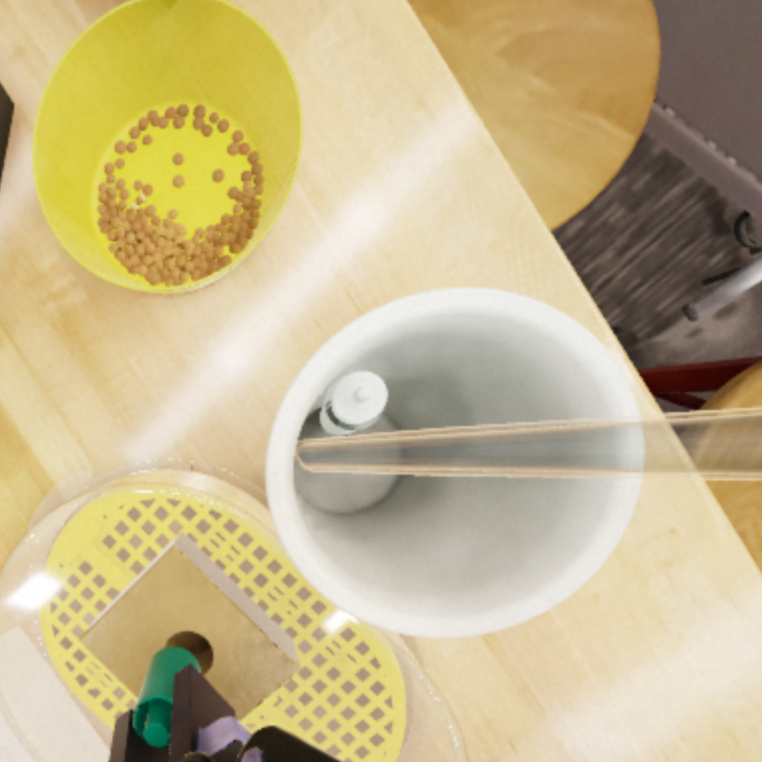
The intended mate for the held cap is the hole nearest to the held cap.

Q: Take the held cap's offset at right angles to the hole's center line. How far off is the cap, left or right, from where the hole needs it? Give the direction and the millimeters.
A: 3.4 mm left
